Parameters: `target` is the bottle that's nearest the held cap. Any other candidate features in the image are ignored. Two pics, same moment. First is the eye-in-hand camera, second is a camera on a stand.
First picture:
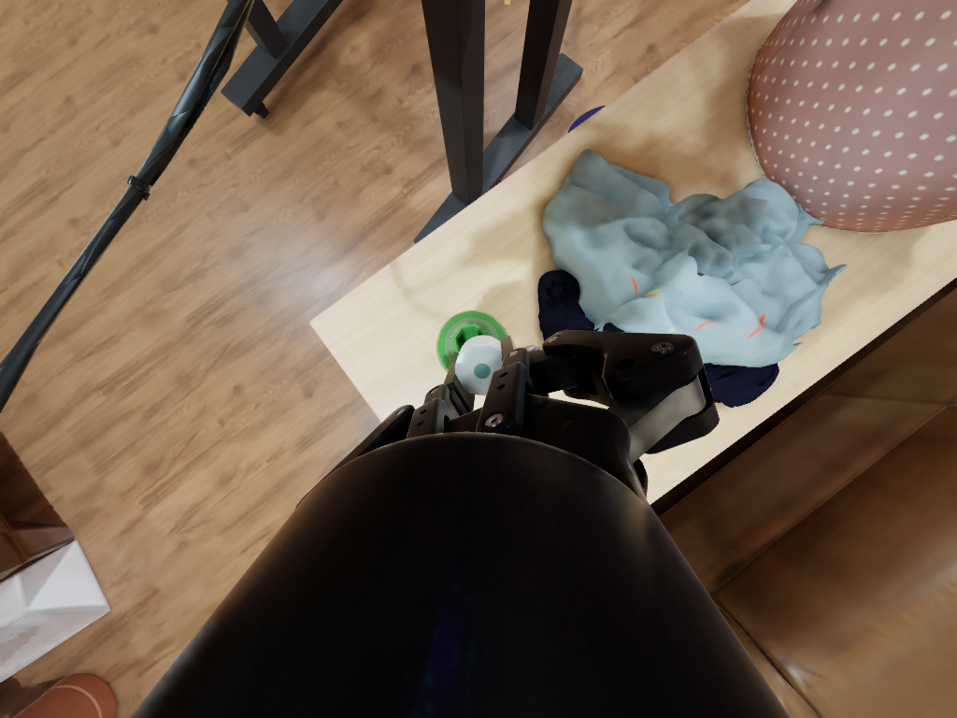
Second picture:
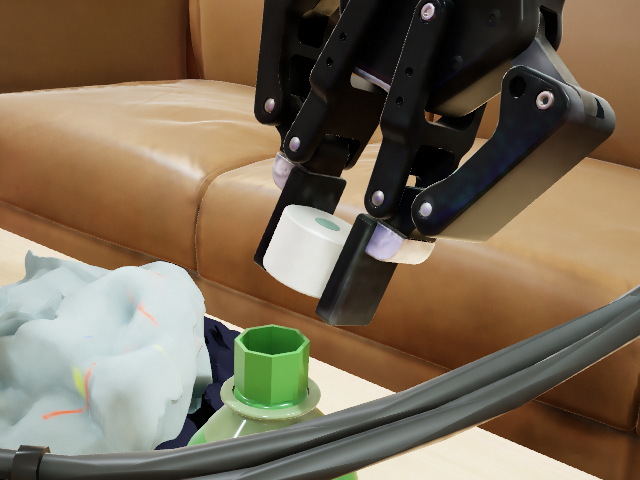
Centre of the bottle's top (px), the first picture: x=471, y=341
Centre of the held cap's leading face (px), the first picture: x=483, y=358
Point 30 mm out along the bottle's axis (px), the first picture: x=469, y=337
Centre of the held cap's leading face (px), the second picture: x=303, y=278
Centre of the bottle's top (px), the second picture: x=272, y=340
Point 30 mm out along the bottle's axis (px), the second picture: x=274, y=255
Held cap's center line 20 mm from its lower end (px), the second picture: x=326, y=225
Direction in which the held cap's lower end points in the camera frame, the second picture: [-0.39, 0.88, 0.28]
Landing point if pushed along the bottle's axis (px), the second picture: x=301, y=327
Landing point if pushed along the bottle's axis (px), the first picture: x=482, y=359

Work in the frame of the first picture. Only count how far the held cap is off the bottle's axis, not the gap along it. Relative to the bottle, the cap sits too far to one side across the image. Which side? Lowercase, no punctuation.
right

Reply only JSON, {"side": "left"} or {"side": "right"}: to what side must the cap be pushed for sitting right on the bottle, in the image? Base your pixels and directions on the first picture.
{"side": "left"}

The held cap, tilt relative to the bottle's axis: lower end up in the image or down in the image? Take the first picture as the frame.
Up

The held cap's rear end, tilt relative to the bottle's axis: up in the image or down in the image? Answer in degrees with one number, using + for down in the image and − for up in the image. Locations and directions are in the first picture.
20

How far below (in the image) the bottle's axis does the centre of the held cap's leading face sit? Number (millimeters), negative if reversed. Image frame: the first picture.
12

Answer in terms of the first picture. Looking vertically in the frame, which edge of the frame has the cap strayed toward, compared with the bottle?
The bottom edge

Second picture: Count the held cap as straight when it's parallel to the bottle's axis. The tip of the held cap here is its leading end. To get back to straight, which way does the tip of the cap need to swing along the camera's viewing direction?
Away from the camera

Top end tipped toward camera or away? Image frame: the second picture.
away

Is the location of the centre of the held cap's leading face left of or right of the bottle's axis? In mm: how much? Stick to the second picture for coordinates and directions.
Right, 10 mm

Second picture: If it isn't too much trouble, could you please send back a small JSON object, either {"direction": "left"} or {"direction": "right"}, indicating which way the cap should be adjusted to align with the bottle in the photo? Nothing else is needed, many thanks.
{"direction": "left"}
